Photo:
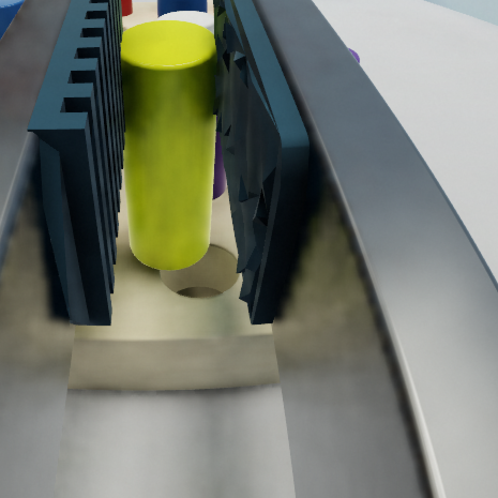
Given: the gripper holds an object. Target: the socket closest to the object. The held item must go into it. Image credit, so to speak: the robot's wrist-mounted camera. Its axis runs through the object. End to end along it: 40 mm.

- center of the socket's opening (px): (199, 268)
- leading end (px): (169, 241)
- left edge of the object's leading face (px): (129, 240)
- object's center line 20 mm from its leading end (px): (168, 156)
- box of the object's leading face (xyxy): [129, 213, 209, 272]
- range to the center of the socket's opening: 9.6 cm
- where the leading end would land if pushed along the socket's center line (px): (169, 250)
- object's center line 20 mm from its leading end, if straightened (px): (167, 147)
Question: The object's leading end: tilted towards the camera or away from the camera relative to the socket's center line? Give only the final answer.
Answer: away
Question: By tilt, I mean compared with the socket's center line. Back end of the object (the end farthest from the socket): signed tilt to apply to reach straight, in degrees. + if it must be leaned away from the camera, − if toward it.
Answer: 7°
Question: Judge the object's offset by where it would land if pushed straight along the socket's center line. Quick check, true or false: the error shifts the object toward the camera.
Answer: False
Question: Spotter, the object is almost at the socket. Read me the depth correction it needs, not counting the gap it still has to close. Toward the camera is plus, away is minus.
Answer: +4.9 mm
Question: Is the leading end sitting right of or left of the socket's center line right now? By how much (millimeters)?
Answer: 5.4 mm left
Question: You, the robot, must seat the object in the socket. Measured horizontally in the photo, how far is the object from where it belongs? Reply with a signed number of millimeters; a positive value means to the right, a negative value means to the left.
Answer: -5.4 mm
